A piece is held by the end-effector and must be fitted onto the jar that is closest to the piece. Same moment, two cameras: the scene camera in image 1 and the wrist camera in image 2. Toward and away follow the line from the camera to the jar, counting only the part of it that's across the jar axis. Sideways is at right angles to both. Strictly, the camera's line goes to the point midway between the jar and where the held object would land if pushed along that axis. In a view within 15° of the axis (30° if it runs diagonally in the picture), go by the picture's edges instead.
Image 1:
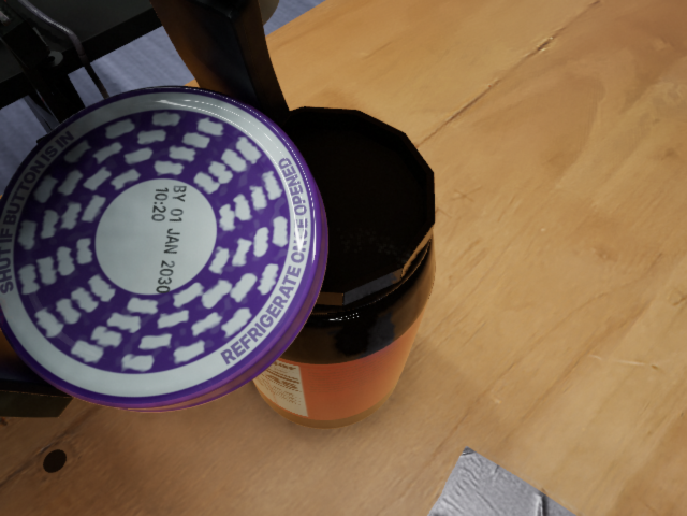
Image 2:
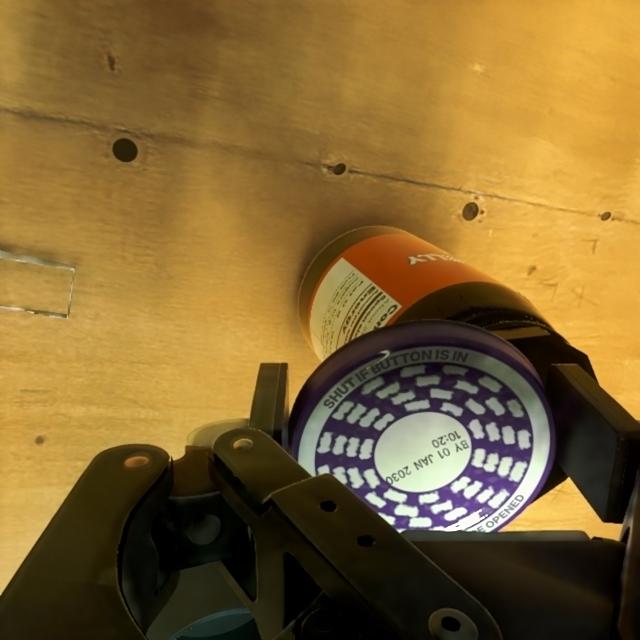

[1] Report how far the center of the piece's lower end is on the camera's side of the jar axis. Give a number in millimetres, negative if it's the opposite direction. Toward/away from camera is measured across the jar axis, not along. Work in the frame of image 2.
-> 34
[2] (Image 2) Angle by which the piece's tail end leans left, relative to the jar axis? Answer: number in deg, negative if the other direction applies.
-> 13
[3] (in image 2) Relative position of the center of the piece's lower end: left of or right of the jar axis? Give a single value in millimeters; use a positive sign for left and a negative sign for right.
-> 21
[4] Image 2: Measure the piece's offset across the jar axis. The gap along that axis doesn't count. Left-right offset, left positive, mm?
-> 21 mm
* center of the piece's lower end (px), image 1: (169, 245)
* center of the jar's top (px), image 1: (320, 189)
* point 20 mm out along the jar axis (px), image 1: (318, 134)
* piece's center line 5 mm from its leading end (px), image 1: (159, 237)
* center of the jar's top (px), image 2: (515, 428)
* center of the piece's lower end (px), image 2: (417, 436)
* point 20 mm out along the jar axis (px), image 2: (556, 464)
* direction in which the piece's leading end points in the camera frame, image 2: [-0.04, -0.43, 0.90]
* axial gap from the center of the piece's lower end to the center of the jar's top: 14 mm
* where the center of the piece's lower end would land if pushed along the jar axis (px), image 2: (396, 411)
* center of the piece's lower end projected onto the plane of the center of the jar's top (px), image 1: (186, 276)
